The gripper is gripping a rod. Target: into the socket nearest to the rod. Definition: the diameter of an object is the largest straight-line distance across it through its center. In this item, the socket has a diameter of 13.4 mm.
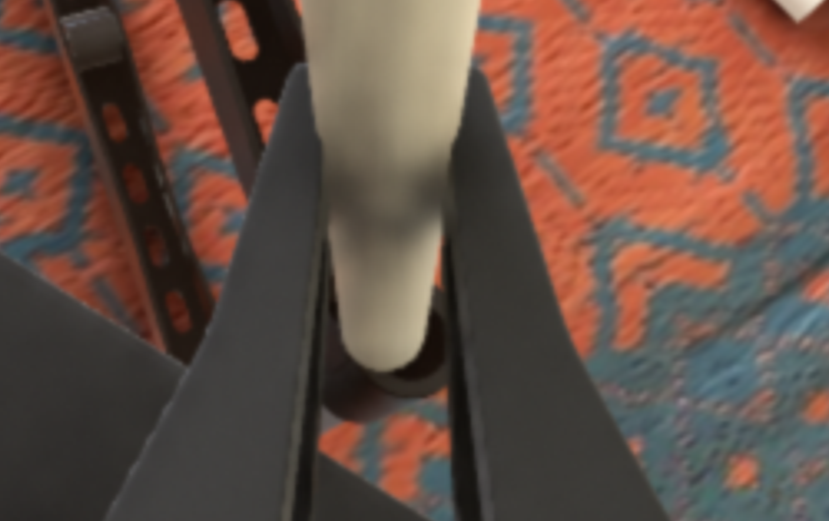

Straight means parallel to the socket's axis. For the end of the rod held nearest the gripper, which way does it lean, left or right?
left
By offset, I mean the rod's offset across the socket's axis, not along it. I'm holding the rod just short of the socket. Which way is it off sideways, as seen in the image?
Left.
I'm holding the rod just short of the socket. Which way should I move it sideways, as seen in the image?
Right.
